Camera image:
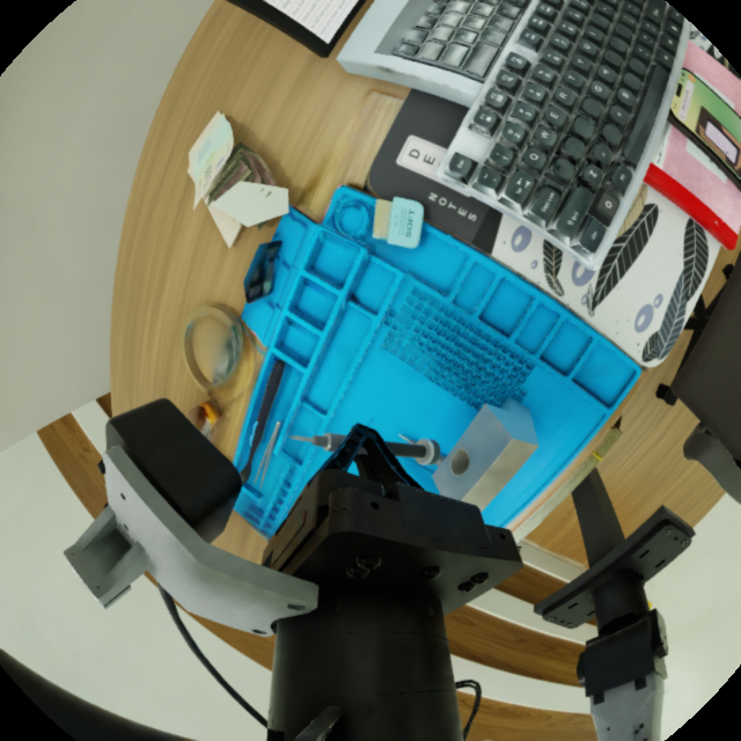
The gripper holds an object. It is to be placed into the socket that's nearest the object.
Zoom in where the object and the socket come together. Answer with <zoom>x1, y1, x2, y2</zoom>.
<zoom>390, 380, 520, 510</zoom>
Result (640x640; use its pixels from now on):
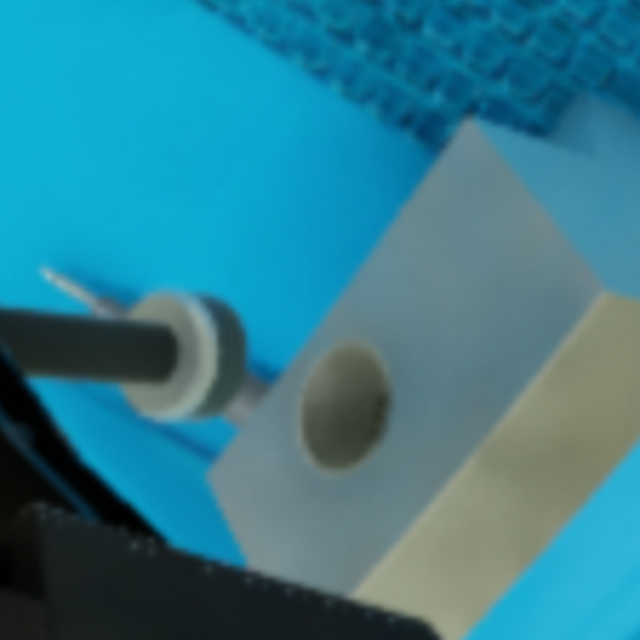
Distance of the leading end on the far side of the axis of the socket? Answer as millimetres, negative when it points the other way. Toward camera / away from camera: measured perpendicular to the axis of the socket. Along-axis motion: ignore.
-3.8
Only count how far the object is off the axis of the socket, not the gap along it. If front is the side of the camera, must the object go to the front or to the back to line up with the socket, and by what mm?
To the back, 3.8 mm.
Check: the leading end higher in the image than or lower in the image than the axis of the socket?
higher
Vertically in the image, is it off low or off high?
High
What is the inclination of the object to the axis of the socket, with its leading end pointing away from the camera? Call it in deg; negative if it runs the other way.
10
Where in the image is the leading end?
x=204, y=357
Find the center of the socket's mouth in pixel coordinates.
x=342, y=407
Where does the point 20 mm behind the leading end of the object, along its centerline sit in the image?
x=93, y=348
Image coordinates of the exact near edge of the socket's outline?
x=385, y=415
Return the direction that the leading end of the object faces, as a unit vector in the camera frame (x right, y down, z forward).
[0.81, 0.22, 0.55]
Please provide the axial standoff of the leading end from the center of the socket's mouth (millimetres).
29.3
